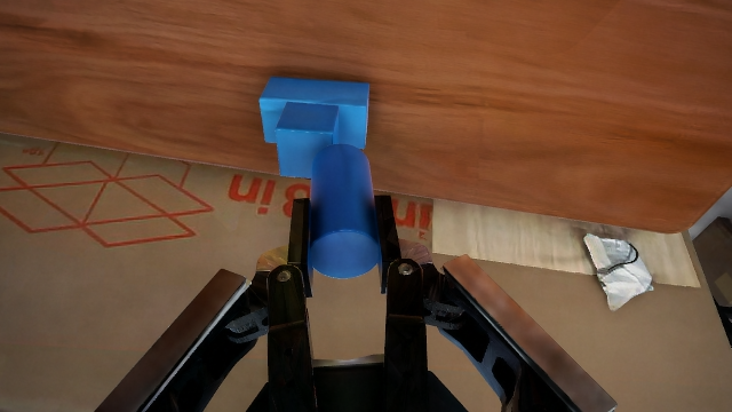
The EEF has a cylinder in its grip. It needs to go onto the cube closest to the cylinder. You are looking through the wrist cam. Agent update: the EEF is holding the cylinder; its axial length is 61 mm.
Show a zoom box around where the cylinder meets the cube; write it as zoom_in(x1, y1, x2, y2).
zoom_in(190, 70, 420, 300)
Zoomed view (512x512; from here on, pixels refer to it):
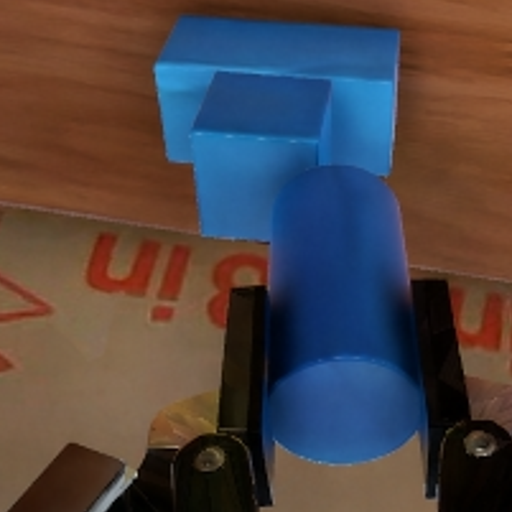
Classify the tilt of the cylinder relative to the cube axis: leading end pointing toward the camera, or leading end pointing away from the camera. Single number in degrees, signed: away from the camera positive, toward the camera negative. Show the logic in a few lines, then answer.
Leading end at (336, 217)
50 mm back along its center line: (342, 371)
If it were straight, that would be at (308, 374)
The difference has a component of 8.5 px toward the camera
At about 3.6 px/mm, that's 8.5 / 3.6 = 2.4 mm
Its rear end leans asin(2.4 / 50) = 3° that way, so its leading end points away from the camera
Final answer: 3
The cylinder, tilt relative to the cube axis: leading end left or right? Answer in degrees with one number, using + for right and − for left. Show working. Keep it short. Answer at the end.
Leading end at (336, 217)
50 mm back along its center line: (342, 371)
If it were straight, that would be at (308, 374)
The difference has a component of 31.8 px right
At about 5.24 px/mm, that's 31.8 / 5.24 = 6.1 mm
Its rear end leans asin(6.1 / 50) = 7° that way, so its leading end points left
Final answer: -7
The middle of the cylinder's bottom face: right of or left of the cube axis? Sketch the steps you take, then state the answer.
Leading end at (336, 217), cube at (256, 191)
Gap along the axis ≈ 4.0 mm
Pushed straight on, it lands at (337, 207)
Its miss has a component of 82.8 px right
Scale that way ≈ 4.31 px/mm
Offset = 82.8 / 4.31 = 19.2 mm
Final answer: right
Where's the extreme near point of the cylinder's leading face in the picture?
(350, 163)
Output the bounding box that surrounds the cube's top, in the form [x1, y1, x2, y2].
[188, 130, 318, 247]
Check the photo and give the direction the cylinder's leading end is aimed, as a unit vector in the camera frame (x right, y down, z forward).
[-0.07, -0.66, 0.75]
